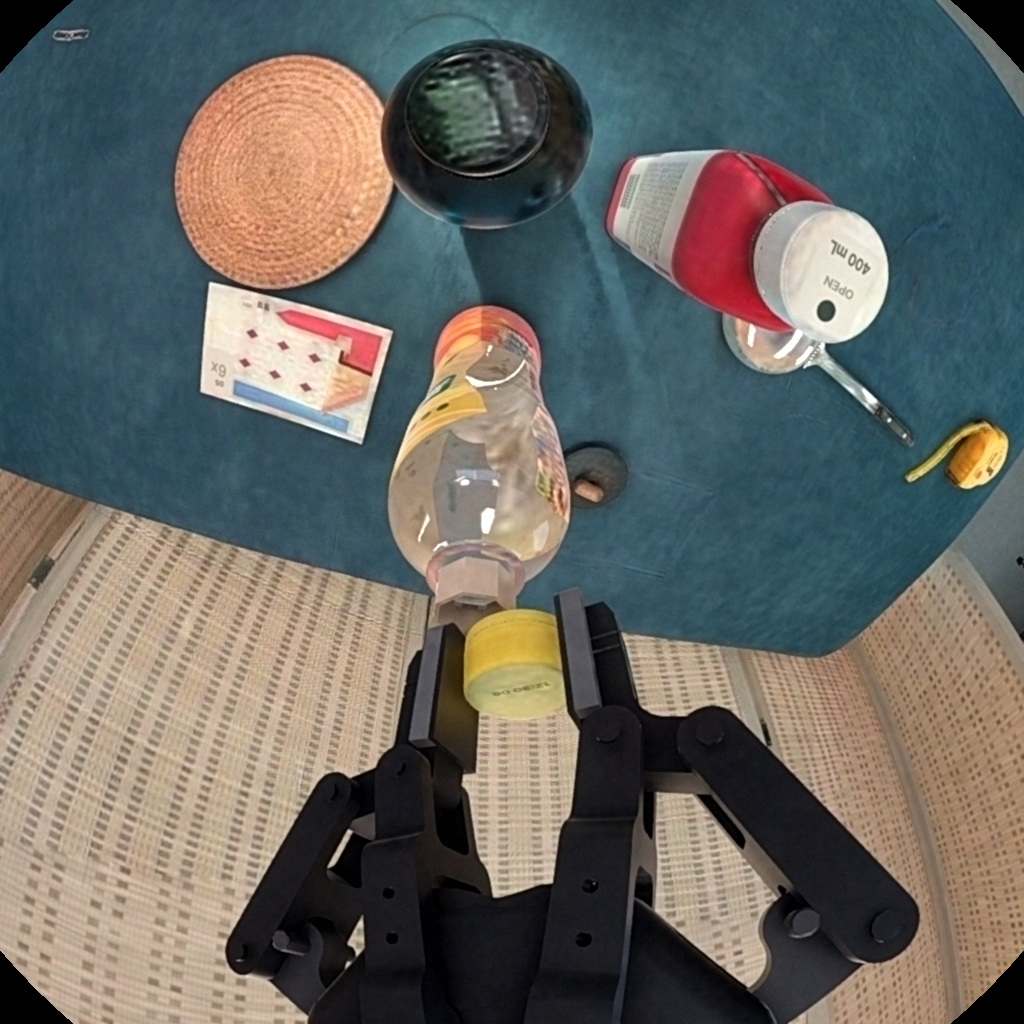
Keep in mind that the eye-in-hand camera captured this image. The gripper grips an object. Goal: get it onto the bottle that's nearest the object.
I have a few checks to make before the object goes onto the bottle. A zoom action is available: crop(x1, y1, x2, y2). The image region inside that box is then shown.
crop(390, 550, 650, 810)
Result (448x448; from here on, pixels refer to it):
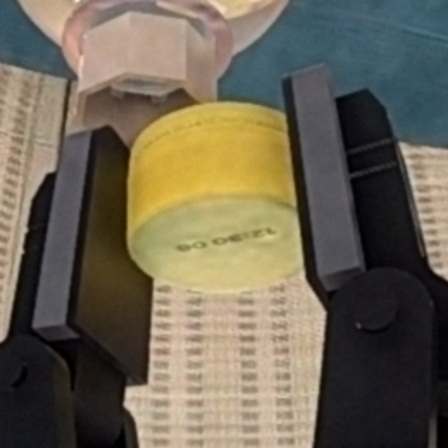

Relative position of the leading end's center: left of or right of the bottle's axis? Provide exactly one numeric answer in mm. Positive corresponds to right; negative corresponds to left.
+13.2

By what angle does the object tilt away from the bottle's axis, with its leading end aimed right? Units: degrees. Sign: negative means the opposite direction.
-1

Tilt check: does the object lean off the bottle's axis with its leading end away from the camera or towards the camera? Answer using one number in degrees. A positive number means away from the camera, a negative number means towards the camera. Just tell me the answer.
+3

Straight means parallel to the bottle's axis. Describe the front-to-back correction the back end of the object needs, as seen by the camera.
Leaning away from the camera

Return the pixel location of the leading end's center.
(223, 161)

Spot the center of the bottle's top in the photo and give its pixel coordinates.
(143, 118)

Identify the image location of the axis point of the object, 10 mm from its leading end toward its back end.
(225, 212)

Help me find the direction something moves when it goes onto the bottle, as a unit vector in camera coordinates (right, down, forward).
[-0.02, -0.65, 0.76]

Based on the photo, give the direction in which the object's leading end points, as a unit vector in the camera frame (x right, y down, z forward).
[-0.03, -0.60, 0.80]

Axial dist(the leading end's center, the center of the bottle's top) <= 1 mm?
No

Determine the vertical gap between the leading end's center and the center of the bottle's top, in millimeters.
8.8

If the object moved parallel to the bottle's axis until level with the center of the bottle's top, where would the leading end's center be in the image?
(221, 118)
